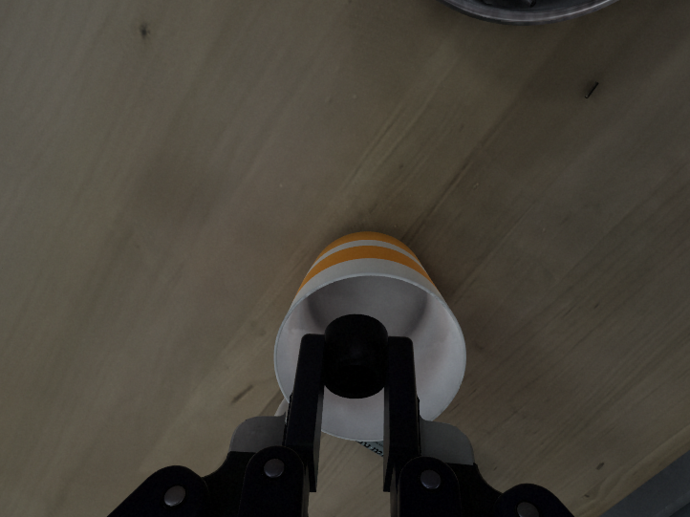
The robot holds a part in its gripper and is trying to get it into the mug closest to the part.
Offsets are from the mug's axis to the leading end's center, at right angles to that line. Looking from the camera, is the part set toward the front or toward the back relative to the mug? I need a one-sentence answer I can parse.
It is set toward the front.
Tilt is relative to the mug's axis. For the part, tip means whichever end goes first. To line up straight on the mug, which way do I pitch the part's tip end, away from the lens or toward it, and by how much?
Away from the lens, 19.7°
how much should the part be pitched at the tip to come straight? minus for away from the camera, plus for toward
-19.7°
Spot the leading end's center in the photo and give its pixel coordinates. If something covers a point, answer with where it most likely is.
(355, 337)
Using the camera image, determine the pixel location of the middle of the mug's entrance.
(369, 364)
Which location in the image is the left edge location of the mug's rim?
(276, 366)
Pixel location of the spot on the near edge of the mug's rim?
(367, 275)
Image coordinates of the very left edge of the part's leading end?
(323, 337)
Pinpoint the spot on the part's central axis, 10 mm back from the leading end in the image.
(355, 361)
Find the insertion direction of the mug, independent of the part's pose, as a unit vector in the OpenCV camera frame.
[0.02, -0.38, 0.93]
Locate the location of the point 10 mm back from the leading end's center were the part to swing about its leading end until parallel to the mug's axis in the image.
(355, 352)
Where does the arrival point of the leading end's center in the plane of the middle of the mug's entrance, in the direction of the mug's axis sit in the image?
(356, 315)
